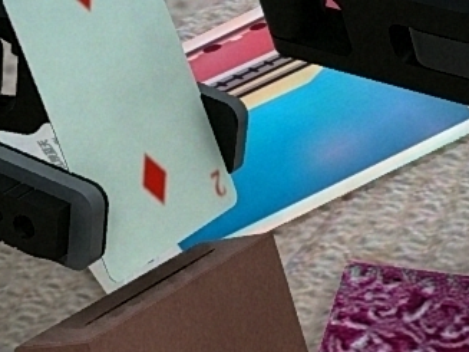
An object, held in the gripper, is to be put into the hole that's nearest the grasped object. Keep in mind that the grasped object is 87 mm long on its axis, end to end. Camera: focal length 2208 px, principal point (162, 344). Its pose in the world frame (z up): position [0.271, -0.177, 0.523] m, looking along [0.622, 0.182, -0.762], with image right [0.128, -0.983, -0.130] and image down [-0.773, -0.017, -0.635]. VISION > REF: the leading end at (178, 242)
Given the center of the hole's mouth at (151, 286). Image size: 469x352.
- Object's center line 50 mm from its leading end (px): (107, 58)
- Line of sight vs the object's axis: 79°
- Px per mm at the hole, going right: 3.8
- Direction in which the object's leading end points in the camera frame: [0.36, 0.90, 0.23]
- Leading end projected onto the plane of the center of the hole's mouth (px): (191, 282)

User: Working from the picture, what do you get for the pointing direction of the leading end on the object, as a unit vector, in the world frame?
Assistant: [-0.51, -0.32, -0.80]

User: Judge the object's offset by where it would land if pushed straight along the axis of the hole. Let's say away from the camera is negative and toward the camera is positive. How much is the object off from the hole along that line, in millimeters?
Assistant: +10.6 mm

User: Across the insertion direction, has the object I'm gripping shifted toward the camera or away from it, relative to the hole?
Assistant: It has shifted toward the camera.

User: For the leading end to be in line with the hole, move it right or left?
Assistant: Left

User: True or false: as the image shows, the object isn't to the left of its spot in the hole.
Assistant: True

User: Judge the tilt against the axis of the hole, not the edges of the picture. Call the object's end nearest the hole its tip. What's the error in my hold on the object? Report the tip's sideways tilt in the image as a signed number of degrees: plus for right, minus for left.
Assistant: 4°

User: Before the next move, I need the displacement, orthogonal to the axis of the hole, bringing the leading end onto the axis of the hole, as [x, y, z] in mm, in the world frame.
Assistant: [4.7, 11.9, -7.1]

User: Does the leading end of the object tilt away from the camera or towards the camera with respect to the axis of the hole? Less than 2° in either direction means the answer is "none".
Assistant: none

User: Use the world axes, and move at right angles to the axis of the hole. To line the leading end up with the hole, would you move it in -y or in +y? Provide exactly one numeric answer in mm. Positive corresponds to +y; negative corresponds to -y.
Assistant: +11.9

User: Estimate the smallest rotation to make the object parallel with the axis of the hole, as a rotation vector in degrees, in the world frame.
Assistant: [3, 1, -2]
